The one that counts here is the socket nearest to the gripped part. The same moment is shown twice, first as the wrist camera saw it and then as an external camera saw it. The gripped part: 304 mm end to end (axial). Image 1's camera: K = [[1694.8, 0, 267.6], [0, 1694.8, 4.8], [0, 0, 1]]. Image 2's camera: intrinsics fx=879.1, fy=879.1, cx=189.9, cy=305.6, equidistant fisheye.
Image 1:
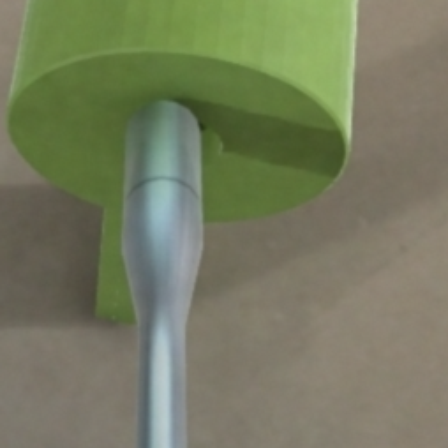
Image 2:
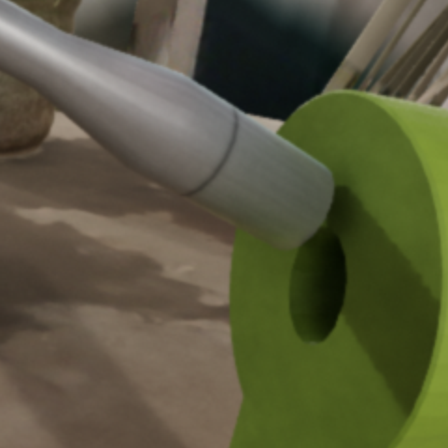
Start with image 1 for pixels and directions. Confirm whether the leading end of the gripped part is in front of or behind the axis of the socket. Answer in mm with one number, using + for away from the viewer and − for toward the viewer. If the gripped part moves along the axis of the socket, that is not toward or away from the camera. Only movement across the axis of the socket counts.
-12
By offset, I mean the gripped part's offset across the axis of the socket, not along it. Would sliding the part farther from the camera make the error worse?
No
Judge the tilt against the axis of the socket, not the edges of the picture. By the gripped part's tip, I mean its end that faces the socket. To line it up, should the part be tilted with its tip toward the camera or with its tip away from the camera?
Tilt it 20.4° with its tip toward the camera.
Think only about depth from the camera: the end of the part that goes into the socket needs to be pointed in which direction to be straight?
Toward the camera
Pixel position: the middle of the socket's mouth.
(177, 144)
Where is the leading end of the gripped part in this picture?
(163, 133)
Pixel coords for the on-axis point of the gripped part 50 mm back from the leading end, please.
(160, 342)
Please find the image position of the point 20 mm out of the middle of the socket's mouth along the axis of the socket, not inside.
(165, 241)
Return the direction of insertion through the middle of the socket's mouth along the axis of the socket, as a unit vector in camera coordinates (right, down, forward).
[0.07, -0.82, 0.57]
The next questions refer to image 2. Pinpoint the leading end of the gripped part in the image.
(301, 207)
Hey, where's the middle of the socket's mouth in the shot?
(316, 285)
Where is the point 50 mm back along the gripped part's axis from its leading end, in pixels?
(29, 61)
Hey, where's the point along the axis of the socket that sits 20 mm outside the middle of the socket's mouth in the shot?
(204, 279)
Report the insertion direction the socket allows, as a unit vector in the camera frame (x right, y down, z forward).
[0.91, 0.04, 0.41]
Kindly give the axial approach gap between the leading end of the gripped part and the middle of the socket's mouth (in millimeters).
5 mm
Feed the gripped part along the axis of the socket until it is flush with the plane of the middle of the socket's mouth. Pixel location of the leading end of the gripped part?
(327, 210)
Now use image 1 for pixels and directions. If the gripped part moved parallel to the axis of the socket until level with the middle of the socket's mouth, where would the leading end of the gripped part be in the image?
(166, 109)
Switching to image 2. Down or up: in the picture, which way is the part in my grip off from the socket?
up
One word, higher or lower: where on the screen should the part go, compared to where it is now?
lower
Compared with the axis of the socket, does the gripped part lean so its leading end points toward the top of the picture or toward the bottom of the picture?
down
